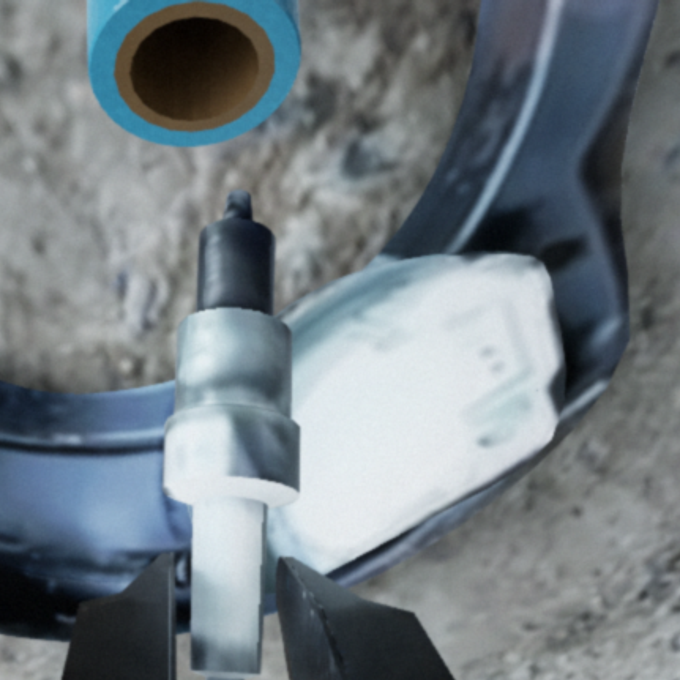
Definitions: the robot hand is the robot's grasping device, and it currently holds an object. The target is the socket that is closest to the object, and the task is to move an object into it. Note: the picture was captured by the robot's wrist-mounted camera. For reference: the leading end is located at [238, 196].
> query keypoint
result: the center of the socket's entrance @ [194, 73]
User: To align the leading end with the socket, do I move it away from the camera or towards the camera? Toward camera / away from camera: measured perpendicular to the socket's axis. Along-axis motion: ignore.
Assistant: away
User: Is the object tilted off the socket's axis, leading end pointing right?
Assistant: yes
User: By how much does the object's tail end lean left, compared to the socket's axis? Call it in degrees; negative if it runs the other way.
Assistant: 4
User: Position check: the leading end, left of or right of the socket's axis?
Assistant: right
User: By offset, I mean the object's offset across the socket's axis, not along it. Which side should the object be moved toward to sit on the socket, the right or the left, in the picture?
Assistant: left
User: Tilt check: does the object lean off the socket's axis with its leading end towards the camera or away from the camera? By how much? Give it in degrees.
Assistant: 1° towards
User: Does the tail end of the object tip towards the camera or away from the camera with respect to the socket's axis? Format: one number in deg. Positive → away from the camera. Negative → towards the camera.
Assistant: 1
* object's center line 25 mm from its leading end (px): [235, 343]
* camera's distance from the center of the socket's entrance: 16.7 cm
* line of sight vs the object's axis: 57°
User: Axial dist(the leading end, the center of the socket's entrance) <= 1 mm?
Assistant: no
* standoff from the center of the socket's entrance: 28 mm
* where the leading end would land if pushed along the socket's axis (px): [231, 40]
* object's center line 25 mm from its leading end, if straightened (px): [245, 341]
